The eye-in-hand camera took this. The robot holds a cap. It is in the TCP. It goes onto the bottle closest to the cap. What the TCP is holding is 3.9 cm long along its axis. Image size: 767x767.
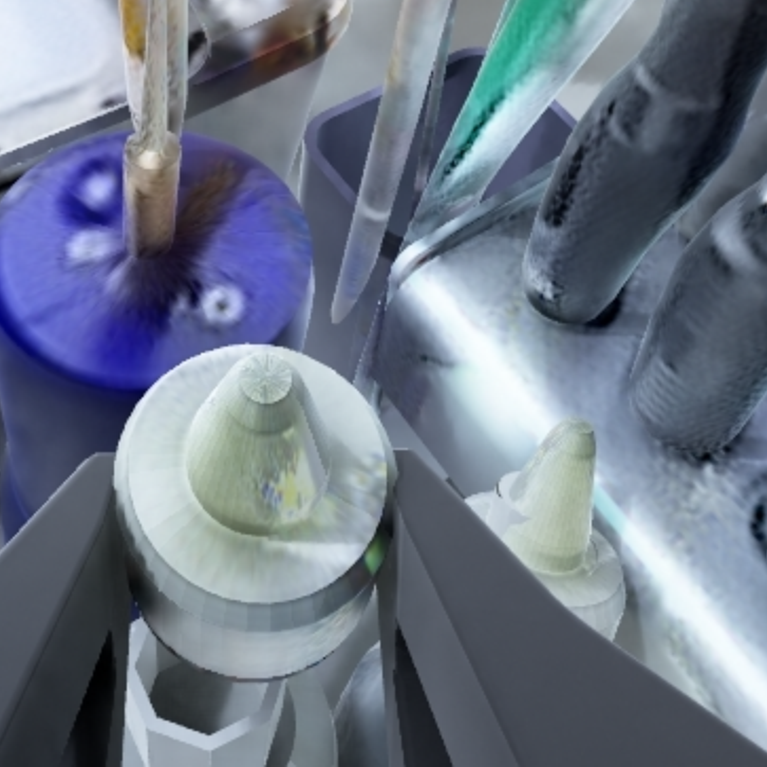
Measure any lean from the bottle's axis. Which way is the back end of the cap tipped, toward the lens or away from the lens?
Toward the lens

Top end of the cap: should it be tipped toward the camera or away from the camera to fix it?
away

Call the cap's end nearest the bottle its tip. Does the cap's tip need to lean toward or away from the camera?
It needs to lean toward the camera.

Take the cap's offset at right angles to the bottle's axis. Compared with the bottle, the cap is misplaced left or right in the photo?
Right

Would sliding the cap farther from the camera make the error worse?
No

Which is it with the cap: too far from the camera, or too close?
Too close to the camera, 1 mm.

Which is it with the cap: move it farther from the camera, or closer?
Move it farther from the camera, 1 mm.
